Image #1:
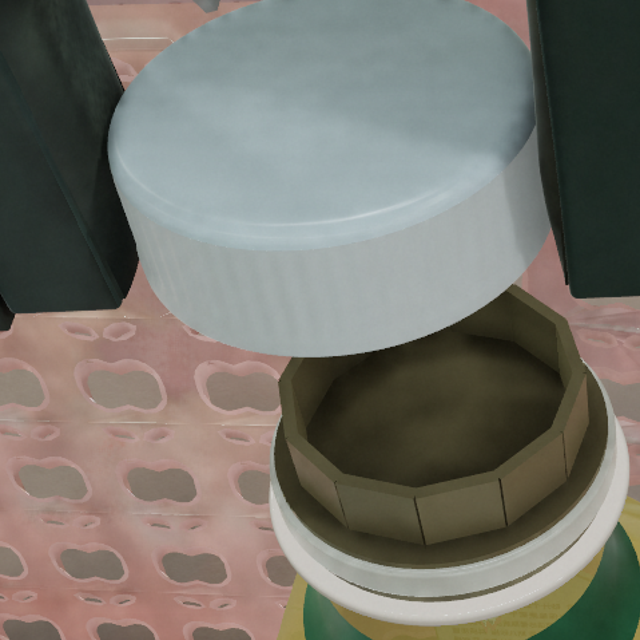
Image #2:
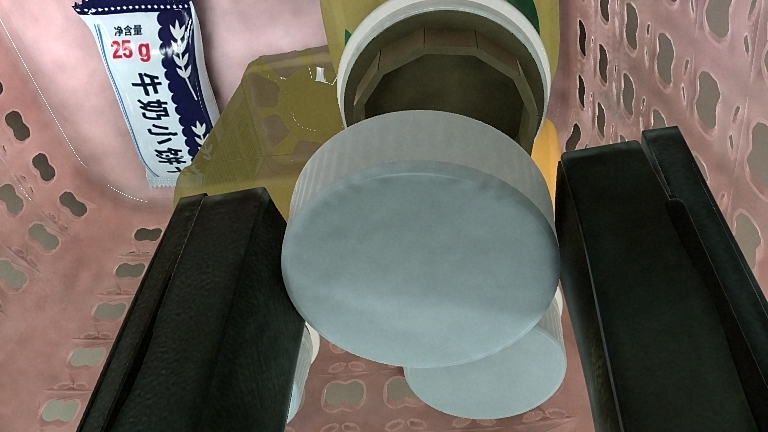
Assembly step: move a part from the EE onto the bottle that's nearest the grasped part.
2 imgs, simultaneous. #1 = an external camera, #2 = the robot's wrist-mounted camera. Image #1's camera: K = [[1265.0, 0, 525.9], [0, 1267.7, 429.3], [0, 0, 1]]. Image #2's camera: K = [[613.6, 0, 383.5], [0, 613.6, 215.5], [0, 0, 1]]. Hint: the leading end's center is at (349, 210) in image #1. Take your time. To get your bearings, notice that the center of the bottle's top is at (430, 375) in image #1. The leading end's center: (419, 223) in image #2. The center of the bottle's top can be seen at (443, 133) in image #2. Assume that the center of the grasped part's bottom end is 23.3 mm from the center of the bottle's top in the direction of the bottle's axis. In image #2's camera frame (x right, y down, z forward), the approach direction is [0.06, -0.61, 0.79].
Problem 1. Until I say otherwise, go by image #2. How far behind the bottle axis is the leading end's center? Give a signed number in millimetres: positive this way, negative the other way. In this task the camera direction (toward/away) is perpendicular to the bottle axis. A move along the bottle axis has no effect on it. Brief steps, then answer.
Image #2: leading end at (419, 223), bottle at (443, 133)
Image #1: leading end at (349, 210), bottle at (430, 375)
Let g be the gap along the axis, d the offset away from image #2's camera, and s the offset to the right in image #2
s ≈ -3.9 mm
In image #2 it looks 13.3 mm out along the axis: 0.5 g + 0.87 d + 0.03 s = 13.3
In image #1 it looks 16.5 mm out along the axis: 0.72 g - 0.63 d - 0.29 s = 16.5
Solving: g = 23.2 mm, d = 2.1 mm
Answer: 2.1

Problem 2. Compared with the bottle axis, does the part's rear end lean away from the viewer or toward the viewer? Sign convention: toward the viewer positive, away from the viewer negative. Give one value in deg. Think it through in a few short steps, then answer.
If it were straight, the part would be seen about 38° from end-on
It's seen about 39° from end-on
Its rear end leans 39 - 38 = 1° away from the viewer, so its leading end points toward the viewer
Answer: -1

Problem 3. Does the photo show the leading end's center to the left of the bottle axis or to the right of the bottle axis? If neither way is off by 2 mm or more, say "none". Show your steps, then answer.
Leading end at (419, 223), bottle at (443, 133)
Gap along the axis ≈ 23.3 mm
Pushed straight on, it lands at (421, 144)
Its miss has a component of 21.8 px to the left
Scale that way ≈ 5.58 px/mm
Offset = 21.8 / 5.58 = 3.9 mm
Answer: left

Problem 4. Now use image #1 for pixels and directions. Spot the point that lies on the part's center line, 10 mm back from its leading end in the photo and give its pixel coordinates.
(328, 120)

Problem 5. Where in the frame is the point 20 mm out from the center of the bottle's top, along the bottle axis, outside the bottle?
(401, 228)

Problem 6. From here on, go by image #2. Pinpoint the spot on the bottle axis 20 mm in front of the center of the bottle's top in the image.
(445, 199)

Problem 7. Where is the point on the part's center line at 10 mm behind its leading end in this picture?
(418, 269)

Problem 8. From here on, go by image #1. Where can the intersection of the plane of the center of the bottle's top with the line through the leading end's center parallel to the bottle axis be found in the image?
(389, 385)
